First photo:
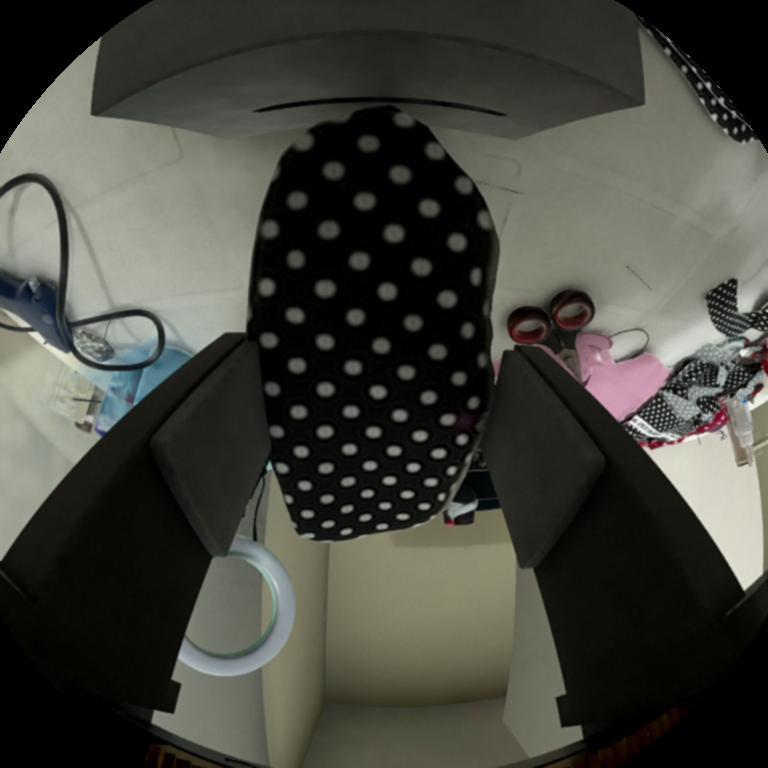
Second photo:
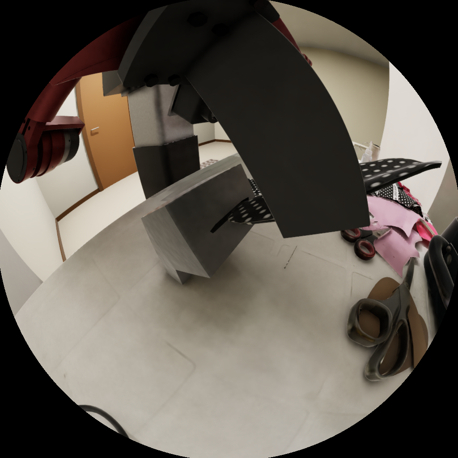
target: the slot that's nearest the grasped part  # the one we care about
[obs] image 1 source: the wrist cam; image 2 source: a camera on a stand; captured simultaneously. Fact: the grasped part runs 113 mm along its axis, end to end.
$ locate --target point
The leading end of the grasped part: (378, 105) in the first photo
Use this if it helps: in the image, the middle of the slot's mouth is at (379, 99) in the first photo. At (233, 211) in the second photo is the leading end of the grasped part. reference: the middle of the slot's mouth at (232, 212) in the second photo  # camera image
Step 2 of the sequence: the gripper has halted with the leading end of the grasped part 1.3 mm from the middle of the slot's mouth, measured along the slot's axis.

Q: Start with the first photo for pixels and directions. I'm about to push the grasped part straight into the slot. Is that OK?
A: Not yet. Swing the grasped part's rear end 5° away from the camera, pivoting on its leading end. Then guide it straight in.
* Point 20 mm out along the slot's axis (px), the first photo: (376, 200)
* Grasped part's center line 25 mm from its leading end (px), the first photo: (374, 233)
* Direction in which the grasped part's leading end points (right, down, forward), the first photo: [0.03, -0.88, -0.48]
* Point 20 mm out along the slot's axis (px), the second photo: (258, 207)
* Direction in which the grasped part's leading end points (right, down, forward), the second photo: [-0.69, 0.15, 0.71]
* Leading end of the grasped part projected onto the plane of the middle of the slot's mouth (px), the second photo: (232, 212)
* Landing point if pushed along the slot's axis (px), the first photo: (378, 99)
